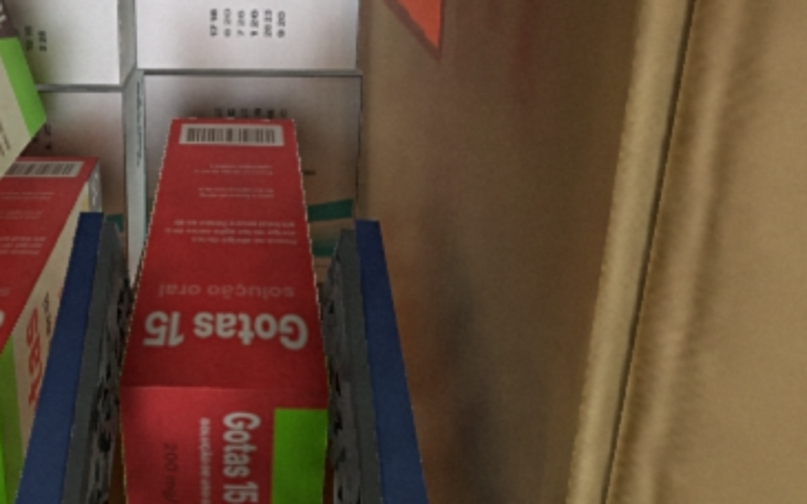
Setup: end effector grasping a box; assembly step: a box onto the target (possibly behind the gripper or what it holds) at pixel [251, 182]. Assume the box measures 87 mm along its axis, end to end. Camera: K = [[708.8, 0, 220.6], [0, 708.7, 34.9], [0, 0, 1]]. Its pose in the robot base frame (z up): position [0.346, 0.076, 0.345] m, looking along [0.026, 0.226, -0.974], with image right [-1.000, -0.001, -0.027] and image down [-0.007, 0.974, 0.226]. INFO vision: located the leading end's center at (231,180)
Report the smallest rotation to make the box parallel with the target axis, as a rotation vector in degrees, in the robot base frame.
[9, 0, 0]

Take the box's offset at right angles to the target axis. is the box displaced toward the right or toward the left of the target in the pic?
toward the left

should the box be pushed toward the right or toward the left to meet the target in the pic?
toward the right

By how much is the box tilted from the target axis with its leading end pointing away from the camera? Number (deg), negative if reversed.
-9

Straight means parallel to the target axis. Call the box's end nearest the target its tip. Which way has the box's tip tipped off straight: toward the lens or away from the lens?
Toward the lens, by 9°.

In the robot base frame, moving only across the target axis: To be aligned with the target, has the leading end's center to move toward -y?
no

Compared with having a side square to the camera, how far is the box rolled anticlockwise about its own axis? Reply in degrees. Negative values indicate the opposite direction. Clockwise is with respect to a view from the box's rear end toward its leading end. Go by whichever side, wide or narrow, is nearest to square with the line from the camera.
1

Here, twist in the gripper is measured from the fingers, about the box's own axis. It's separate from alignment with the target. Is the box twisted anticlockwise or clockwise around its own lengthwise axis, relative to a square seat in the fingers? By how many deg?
anticlockwise, 1 degree

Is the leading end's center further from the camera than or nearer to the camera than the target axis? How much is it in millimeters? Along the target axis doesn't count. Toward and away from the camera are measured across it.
nearer, 3.0 mm

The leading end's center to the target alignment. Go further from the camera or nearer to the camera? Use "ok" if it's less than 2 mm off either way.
further

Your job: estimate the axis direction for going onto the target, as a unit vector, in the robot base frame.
[0.00, 0.00, -1.00]
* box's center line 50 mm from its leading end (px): (228,311)
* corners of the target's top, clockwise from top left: (141,72), (364,74), (354,285), (146,282)
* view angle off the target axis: 25 degrees
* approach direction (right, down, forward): [0.03, -0.23, 0.97]
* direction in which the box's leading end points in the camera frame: [0.03, -0.37, 0.93]
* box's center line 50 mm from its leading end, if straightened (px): (229,281)
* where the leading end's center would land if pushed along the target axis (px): (232,172)
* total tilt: 9 degrees
